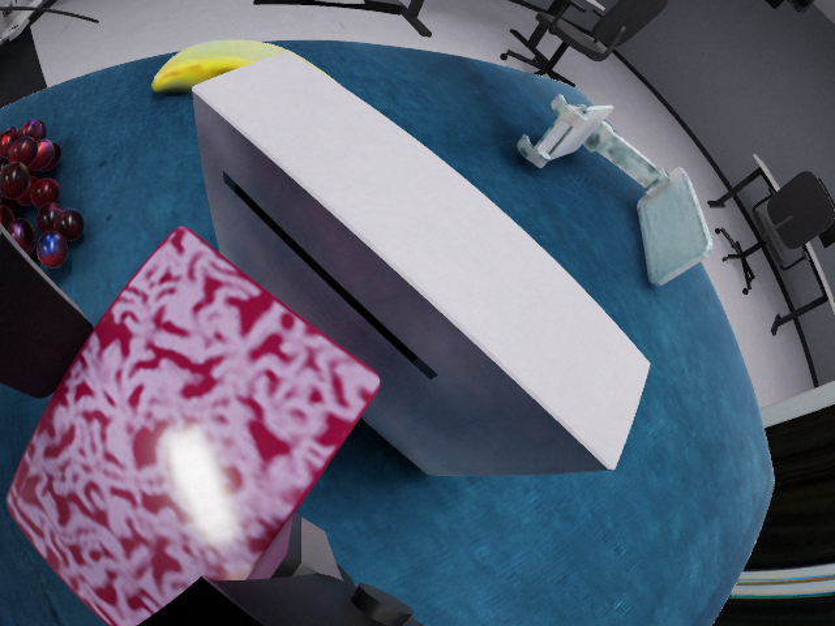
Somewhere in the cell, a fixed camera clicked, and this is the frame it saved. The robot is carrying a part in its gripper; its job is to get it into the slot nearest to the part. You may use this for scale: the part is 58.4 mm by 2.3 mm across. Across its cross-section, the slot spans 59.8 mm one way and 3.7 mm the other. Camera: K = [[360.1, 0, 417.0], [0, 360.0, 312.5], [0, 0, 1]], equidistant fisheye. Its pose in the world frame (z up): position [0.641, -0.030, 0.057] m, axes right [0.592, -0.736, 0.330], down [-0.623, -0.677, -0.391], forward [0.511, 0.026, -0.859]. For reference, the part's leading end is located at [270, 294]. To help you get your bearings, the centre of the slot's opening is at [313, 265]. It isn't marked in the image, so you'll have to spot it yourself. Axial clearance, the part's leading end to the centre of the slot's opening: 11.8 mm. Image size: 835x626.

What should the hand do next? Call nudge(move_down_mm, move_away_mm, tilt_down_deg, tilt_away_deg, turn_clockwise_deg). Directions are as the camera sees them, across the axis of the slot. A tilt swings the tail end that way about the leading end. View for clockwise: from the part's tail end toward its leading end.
nudge(0.9, -0.1, -10, -5, 1)
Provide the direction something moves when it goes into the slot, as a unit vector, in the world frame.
[1.00, 0.00, 0.00]
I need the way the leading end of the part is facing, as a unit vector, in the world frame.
[0.98, 0.14, 0.15]
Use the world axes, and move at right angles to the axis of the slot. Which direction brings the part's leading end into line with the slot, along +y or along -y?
-y
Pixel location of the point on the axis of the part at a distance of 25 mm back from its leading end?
[195, 391]
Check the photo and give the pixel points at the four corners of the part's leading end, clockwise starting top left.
[182, 222], [384, 376], [382, 378], [186, 227]
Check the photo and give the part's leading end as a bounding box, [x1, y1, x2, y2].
[182, 222, 384, 378]
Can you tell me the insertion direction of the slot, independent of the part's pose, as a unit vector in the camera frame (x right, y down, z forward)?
[0.59, -0.62, 0.51]
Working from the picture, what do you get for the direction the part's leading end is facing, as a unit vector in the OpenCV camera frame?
[0.53, -0.76, 0.37]
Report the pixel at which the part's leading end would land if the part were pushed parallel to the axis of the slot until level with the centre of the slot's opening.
[311, 261]
